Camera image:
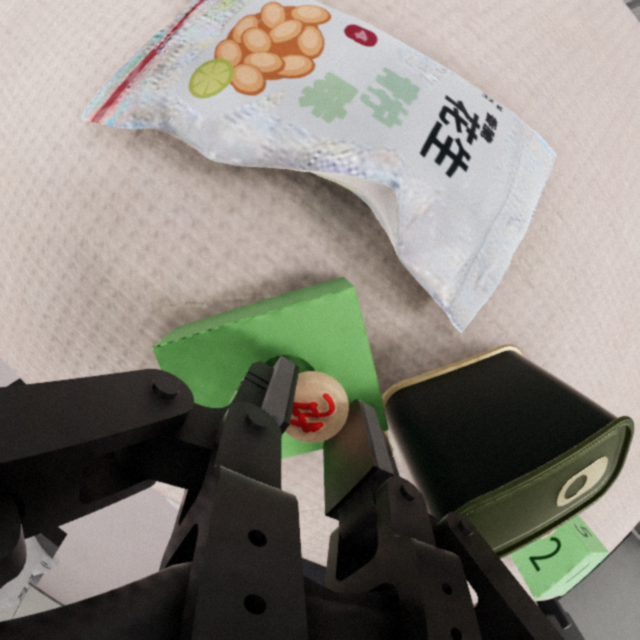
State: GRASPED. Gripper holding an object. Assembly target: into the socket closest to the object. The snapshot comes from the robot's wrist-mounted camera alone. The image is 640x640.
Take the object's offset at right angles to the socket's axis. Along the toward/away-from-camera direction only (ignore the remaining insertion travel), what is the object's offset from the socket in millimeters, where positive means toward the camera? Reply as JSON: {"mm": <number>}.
{"mm": 2.2}

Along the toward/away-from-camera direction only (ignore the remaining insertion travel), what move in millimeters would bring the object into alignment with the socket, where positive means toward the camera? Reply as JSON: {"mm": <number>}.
{"mm": -2.2}

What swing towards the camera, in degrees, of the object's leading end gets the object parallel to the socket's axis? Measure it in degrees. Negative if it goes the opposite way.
3

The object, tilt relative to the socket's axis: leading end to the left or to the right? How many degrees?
Right, 2°

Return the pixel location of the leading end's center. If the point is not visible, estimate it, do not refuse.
(311, 400)

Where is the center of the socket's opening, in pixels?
(287, 384)

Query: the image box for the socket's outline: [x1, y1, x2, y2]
[255, 355, 318, 411]

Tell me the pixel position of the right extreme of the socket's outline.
(318, 384)

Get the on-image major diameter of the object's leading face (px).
67 px

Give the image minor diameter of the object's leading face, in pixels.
59 px

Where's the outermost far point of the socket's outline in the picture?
(287, 411)

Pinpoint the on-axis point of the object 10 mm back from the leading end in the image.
(312, 414)

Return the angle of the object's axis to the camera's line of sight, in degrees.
26°

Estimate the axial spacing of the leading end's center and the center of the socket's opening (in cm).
1.80 cm

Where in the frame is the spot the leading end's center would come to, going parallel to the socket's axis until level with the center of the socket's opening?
(309, 379)

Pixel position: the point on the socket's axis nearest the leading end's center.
(285, 406)
